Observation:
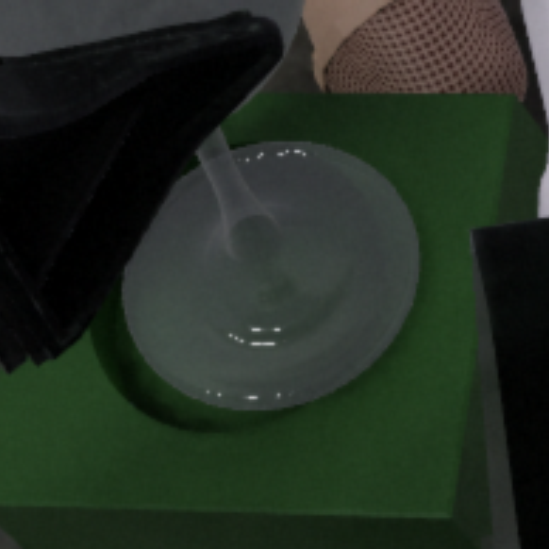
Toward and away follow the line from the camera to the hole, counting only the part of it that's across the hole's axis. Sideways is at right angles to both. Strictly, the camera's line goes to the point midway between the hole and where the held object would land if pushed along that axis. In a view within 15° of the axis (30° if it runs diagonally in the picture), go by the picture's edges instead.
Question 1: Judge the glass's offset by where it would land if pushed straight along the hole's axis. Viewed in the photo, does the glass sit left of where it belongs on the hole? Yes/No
No
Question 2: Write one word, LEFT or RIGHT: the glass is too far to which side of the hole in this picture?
RIGHT
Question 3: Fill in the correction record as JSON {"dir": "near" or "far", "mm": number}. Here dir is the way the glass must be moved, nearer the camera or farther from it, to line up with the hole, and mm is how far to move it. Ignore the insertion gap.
{"dir": "far", "mm": 10.1}
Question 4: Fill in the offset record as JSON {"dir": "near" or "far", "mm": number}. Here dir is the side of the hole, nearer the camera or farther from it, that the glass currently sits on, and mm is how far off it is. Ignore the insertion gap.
{"dir": "near", "mm": 10.1}
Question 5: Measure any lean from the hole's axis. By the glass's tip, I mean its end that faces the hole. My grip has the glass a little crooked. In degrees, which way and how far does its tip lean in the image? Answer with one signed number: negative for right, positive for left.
9°
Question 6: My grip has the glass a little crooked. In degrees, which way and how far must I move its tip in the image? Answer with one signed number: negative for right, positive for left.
-9°
